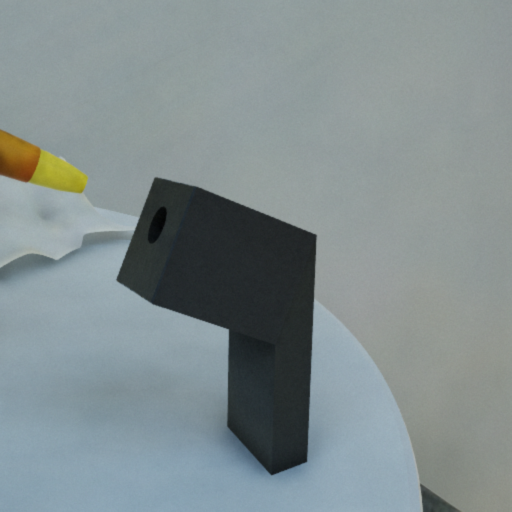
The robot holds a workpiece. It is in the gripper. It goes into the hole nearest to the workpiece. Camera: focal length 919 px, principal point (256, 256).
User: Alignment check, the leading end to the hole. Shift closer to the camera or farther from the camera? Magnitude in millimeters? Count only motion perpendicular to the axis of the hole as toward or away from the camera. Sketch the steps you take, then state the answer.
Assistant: Leading end at (85, 185), hole at (157, 225)
Gap along the axis ≈ 23.1 mm
Pushed straight in, it lands at (161, 214)
Its miss has a component of 0.4 px closer to the camera
Scale that way ≈ 1.19 px/mm
Offset = 0.4 / 1.19 = 0.3 mm
=> Farther, 0.3 mm
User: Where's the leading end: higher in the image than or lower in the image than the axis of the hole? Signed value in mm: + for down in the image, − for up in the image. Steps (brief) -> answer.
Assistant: Leading end at (85, 185), hole at (157, 225)
Gap along the axis ≈ 23.1 mm
Pushed straight in, it lands at (161, 214)
Its miss has a component of 11.6 px up in the image
Scale that way ≈ 3.57 px/mm
Offset = 11.6 / 3.57 = 3.2 mm
=> -3.2
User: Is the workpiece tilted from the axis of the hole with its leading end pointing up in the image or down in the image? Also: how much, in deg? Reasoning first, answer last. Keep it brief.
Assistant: Leading end at (85, 185)
20 mm back along its center line: (14, 158)
If it were straight, that would be at (14, 158)
The difference has a component of 0.0 px up in the image
At about 3.86 px/mm, that's 0.0 / 3.86 = 0.0 mm
Its rear end leans asin(0.0 / 20) = 0° that way
=> 0°
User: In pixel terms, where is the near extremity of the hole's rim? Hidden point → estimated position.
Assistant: (163, 227)
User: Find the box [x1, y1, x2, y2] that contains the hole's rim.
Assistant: [148, 206, 166, 243]
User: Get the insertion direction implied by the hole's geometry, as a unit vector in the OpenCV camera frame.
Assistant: [0.84, 0.32, 0.43]
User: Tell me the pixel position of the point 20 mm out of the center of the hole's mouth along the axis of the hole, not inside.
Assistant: (91, 200)
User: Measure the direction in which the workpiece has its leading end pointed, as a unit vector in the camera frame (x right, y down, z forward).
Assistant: [0.84, 0.32, 0.43]
